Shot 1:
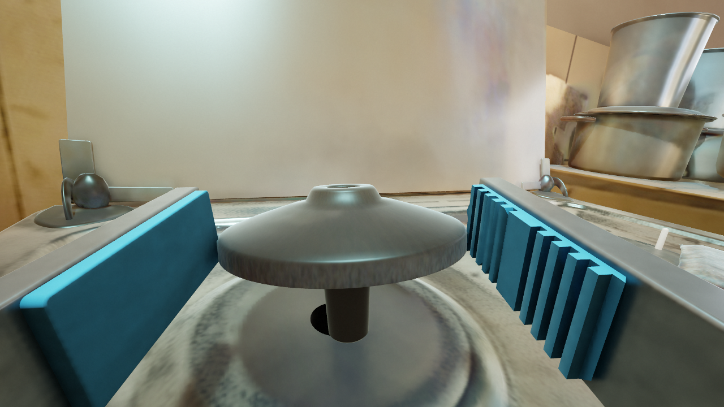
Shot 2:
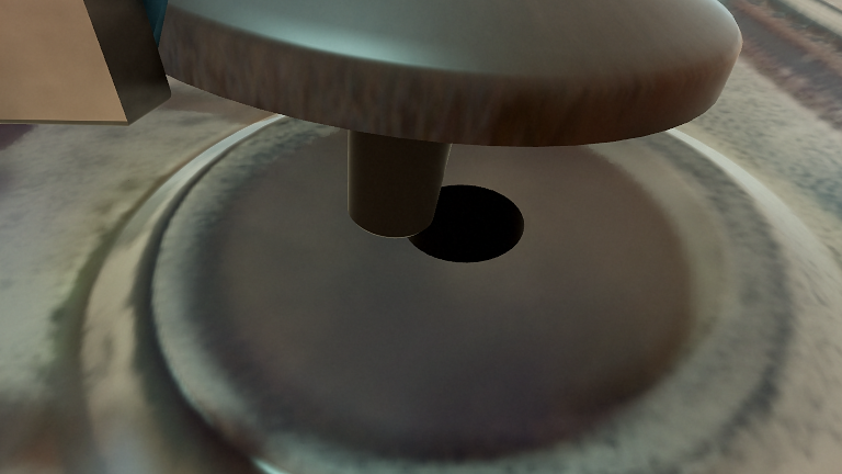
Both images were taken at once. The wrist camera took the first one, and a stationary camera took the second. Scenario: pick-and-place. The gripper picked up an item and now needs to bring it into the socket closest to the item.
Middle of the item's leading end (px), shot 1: (348, 332)
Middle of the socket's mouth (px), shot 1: (336, 318)
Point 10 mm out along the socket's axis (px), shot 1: (338, 296)
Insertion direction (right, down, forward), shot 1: [-0.09, 0.96, 0.26]
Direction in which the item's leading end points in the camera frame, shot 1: [0.03, 0.99, 0.15]
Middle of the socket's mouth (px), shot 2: (462, 221)
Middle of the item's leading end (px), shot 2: (390, 215)
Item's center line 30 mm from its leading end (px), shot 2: (412, 39)
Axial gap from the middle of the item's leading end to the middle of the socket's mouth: 3 mm
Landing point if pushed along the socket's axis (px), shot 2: (391, 228)
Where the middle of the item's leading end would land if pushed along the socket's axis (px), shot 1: (348, 339)

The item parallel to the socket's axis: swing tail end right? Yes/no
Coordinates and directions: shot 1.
Yes

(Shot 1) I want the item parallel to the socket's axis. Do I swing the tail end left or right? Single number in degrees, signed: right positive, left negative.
+6.5

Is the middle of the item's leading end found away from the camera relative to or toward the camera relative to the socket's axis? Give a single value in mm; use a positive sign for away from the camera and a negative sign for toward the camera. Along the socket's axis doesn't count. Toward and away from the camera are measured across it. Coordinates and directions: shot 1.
-12

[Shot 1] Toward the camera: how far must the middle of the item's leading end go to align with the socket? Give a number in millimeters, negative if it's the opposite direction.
-12

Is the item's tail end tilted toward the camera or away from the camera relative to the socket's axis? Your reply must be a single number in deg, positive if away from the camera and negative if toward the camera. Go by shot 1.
+7.1
